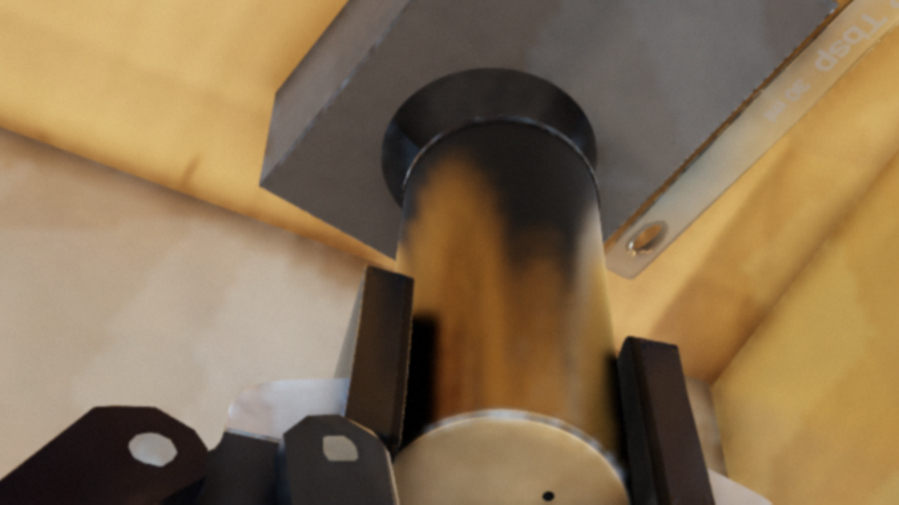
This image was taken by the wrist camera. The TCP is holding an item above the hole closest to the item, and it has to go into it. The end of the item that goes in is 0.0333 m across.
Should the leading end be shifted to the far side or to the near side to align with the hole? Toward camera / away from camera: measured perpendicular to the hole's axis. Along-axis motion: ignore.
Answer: Far side
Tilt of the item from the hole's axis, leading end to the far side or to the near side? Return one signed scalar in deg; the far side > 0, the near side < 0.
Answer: +8
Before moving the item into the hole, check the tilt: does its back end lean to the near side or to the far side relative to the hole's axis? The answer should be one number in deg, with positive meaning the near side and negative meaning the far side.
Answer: +8
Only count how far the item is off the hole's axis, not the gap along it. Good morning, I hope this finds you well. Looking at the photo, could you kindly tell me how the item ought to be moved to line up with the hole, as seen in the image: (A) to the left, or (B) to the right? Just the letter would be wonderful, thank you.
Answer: A
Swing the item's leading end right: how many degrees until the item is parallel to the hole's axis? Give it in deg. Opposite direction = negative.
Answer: -1
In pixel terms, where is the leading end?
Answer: (500, 202)
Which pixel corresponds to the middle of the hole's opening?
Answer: (489, 159)
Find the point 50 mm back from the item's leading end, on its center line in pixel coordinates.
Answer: (503, 378)
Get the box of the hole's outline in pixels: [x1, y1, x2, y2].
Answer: [381, 68, 596, 244]
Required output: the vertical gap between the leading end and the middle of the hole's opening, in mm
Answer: 17 mm
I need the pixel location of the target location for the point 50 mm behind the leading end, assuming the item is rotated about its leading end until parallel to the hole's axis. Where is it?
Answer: (511, 416)
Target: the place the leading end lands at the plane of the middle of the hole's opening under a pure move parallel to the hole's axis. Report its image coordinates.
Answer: (497, 145)
